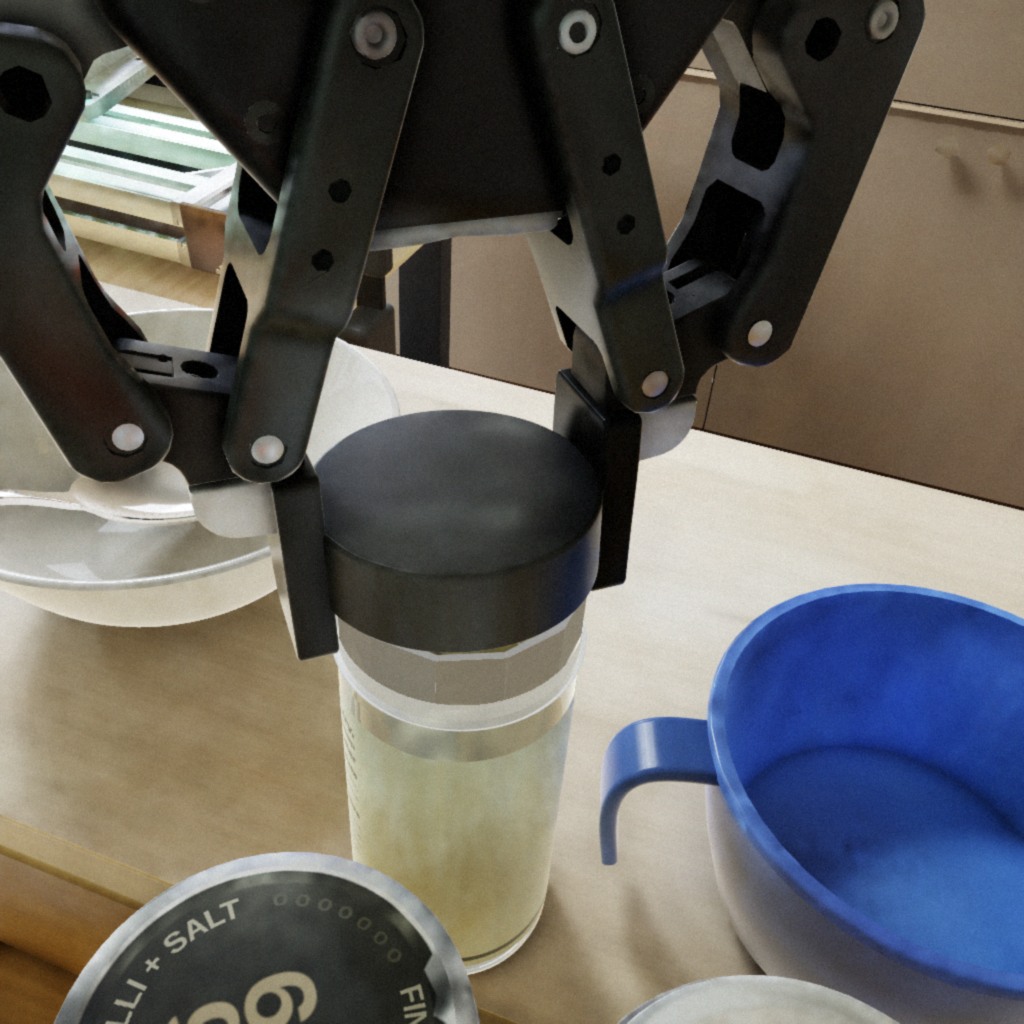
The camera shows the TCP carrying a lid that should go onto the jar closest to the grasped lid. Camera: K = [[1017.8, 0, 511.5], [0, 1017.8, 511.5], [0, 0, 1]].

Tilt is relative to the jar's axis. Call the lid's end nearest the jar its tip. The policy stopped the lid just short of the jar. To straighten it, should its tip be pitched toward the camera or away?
Its tip should be pitched away from the camera.
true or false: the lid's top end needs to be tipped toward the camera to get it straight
true
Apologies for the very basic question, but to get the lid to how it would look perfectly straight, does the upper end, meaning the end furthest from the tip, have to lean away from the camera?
No
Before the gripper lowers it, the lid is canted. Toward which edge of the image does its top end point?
Left
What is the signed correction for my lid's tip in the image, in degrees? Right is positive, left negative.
-2°
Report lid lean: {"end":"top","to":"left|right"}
{"end":"top","to":"left"}
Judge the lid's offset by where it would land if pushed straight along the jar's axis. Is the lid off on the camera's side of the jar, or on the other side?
the other side
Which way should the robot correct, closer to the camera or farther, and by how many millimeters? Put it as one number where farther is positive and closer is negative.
-1.5 mm
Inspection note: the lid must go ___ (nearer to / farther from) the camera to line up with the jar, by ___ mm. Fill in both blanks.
Nearer to, 1.5 mm
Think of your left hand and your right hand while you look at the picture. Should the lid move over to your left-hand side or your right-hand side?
It should move over to the right-hand side.
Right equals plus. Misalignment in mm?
-1.2 mm
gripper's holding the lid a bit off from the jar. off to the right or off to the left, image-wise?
to the left
